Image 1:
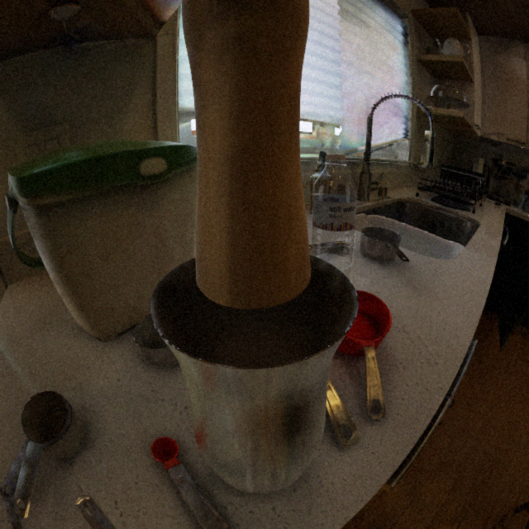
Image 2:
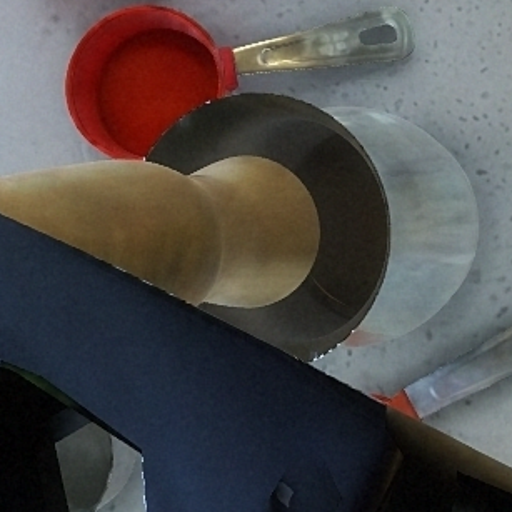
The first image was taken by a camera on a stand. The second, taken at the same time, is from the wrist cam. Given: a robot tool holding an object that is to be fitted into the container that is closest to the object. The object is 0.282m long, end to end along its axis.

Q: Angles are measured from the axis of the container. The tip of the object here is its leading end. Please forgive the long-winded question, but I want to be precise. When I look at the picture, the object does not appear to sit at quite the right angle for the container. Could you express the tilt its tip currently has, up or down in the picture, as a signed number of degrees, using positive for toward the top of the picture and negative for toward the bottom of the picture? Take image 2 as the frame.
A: +2°

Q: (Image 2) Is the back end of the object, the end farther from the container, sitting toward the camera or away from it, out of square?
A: Toward the camera

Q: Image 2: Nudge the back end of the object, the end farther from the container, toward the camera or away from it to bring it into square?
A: Away from it
